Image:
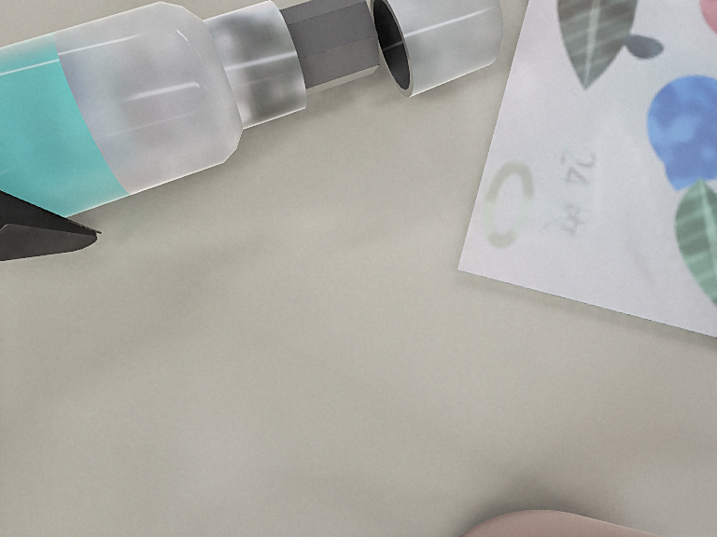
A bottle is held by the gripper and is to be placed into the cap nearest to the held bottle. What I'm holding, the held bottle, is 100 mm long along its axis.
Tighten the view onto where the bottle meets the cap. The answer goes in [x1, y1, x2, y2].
[60, 0, 460, 400]
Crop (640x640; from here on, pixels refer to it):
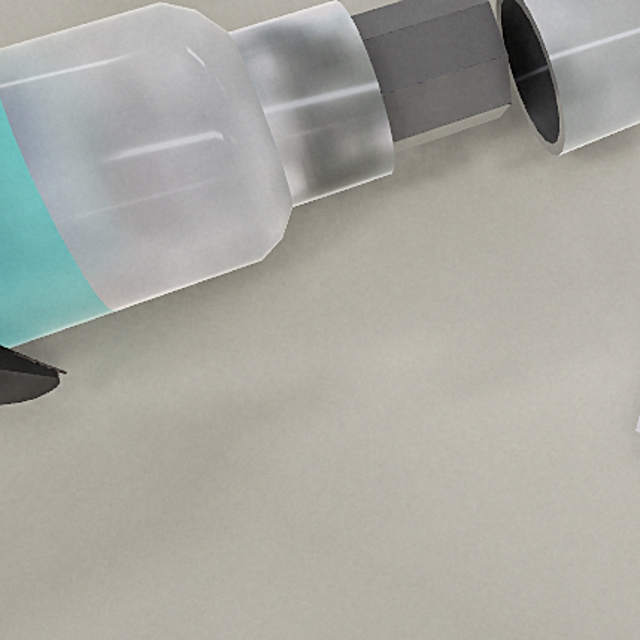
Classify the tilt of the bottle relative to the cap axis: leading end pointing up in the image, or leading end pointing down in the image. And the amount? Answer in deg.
3.4° down
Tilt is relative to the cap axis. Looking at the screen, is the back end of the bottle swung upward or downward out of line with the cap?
upward
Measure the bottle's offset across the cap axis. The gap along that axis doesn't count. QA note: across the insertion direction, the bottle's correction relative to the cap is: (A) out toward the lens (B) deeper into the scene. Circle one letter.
A
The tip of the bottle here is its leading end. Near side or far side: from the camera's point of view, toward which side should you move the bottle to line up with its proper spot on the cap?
Near side
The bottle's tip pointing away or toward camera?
away
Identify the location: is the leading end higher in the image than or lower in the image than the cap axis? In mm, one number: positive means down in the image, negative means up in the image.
-5.1
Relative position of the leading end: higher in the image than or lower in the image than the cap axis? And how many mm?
5.1 mm higher
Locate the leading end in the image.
[484, 51]
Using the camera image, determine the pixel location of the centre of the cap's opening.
[529, 72]
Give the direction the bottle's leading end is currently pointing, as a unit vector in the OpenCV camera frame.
[0.91, -0.37, 0.17]
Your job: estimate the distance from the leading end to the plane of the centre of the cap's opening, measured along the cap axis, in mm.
3.7
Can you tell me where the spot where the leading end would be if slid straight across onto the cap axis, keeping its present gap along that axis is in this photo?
[506, 81]
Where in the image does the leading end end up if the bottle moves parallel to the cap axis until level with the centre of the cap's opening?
[506, 42]
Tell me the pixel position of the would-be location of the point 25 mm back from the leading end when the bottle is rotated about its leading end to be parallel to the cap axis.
[332, 112]
